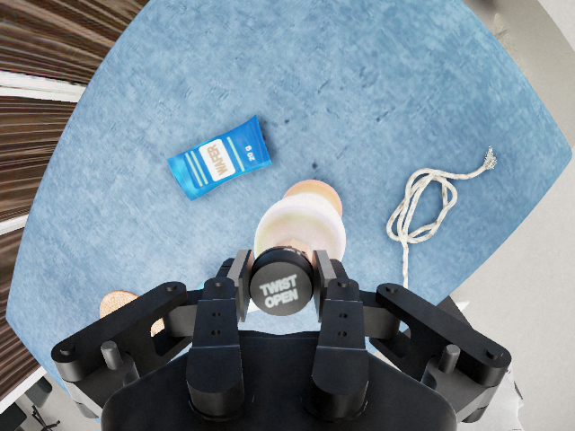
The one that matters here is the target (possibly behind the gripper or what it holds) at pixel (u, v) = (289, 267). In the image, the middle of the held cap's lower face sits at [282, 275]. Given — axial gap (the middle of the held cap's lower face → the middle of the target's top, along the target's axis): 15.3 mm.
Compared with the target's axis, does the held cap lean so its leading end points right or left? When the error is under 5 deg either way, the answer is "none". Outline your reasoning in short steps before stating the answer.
Leading end at [282, 275]
10 mm back along its center line: [282, 283]
If it were straight, that would be at [279, 283]
The difference has a component of 2.6 px right
At about 2.04 px/mm, that's 2.6 / 2.04 = 1.3 mm
Its back end leans asin(1.3 / 10) = 7° that way, so its leading end points left
So: left
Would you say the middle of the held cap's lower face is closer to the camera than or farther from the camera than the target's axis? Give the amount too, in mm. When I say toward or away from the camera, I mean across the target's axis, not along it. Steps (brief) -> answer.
Leading end at [282, 275], target at [289, 267]
Gap along the axis ≈ 15.3 mm
Pushed straight on, it lands at [286, 264]
Its miss has a component of 2.6 px closer to the camera
Scale that way ≈ 1.6 px/mm
Offset = 2.6 / 1.6 = 1.6 mm
So: 1.6 mm closer
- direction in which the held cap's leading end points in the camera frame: [0.00, -0.24, 0.97]
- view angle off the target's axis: 24 deg
